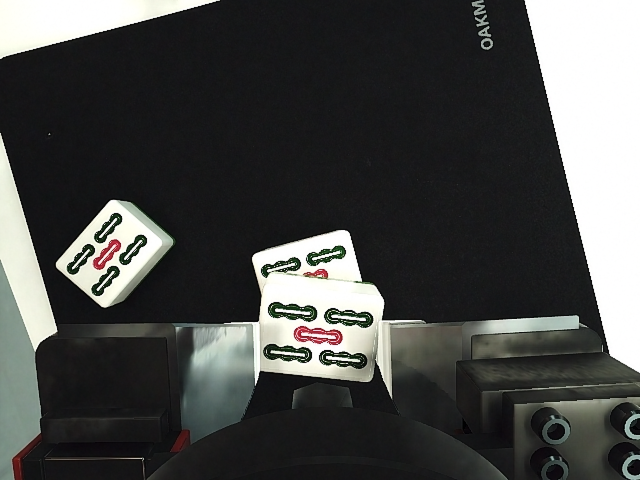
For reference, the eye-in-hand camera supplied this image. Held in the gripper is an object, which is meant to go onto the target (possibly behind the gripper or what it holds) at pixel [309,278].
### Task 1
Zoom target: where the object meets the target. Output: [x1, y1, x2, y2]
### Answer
[190, 170, 440, 420]
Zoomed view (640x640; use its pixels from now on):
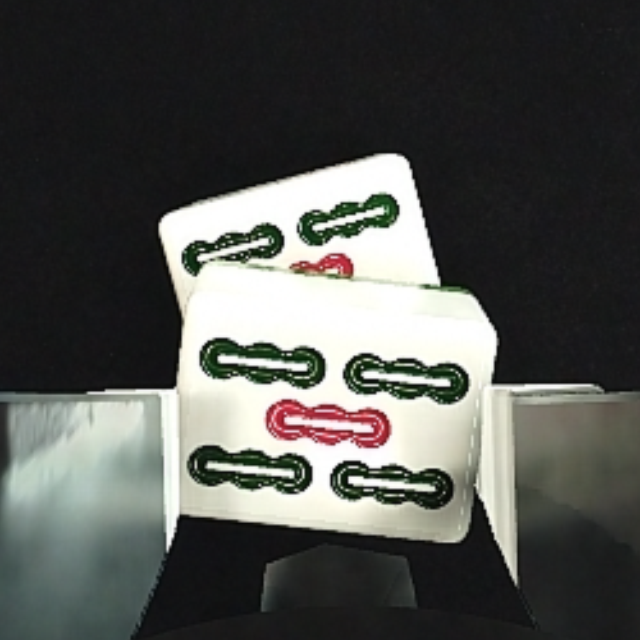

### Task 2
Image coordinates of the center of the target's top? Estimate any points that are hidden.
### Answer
(305, 277)

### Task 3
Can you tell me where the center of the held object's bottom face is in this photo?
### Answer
(327, 372)

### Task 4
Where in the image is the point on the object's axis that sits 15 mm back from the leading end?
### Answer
(329, 406)

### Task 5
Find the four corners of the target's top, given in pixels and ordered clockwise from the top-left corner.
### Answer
(157, 213), (408, 153), (453, 341), (203, 401)

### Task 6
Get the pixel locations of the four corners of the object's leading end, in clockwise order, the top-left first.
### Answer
(201, 256), (477, 288), (448, 484), (179, 455)

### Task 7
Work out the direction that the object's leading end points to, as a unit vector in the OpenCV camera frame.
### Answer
[-0.02, -0.15, 0.99]

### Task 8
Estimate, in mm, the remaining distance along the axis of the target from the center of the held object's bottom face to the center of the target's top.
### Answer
Hard to tell when looking along the axis: probably 1 to 20 mm. A look from the side would help.

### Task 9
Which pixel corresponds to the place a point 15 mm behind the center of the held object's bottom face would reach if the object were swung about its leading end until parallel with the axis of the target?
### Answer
(328, 394)

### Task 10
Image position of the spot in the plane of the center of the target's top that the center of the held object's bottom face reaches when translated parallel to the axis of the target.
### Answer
(327, 360)

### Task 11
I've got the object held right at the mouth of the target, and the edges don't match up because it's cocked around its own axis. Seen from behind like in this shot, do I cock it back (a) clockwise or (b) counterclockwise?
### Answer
b

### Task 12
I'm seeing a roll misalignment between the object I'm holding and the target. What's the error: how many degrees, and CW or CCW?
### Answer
20° CW

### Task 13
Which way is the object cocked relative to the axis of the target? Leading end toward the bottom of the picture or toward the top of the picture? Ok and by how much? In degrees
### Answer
7 deg up

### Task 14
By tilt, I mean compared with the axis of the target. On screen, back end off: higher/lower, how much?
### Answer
Lower, 7°

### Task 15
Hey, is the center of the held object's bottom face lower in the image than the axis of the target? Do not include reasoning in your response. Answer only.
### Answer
yes

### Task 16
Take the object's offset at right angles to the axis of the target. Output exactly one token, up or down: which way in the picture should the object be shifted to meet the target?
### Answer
up

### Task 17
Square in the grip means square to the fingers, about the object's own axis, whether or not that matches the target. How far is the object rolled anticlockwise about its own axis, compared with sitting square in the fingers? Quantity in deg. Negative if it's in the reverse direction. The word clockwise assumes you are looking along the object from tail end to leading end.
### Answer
-7
